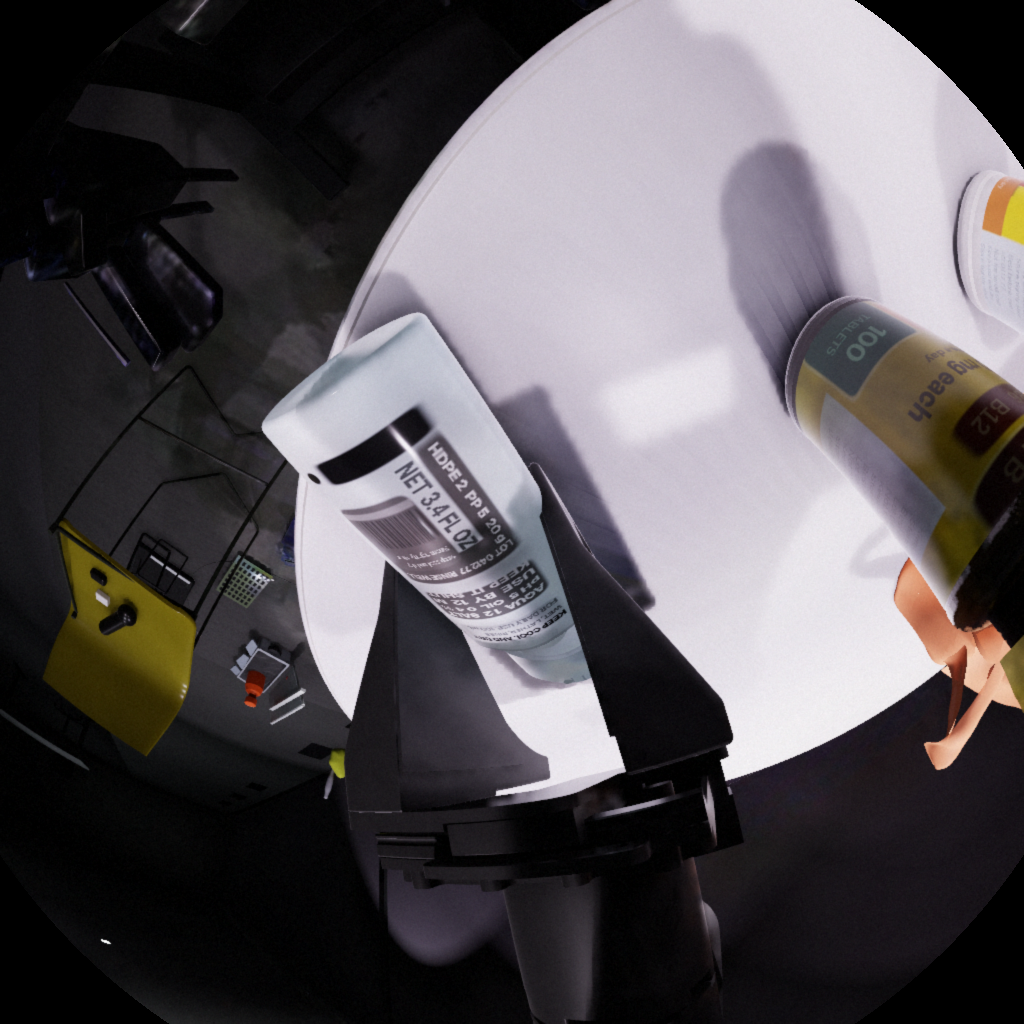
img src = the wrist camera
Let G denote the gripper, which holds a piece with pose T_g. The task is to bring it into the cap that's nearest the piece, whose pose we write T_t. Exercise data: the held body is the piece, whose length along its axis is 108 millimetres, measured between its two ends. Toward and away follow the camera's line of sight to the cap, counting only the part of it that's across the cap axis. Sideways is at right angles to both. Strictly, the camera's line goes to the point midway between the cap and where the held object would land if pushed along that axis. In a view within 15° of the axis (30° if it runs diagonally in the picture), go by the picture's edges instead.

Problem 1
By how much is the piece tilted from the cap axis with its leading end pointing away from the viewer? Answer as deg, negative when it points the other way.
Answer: 0.7
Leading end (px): (545, 626)
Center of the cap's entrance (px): (558, 621)
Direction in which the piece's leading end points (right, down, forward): [0.45, 0.64, 0.62]
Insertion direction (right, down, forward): [0.43, 0.67, 0.61]
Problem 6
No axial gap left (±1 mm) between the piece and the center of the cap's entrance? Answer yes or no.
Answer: Yes
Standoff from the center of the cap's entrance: 0.4 mm
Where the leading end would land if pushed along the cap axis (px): (545, 626)
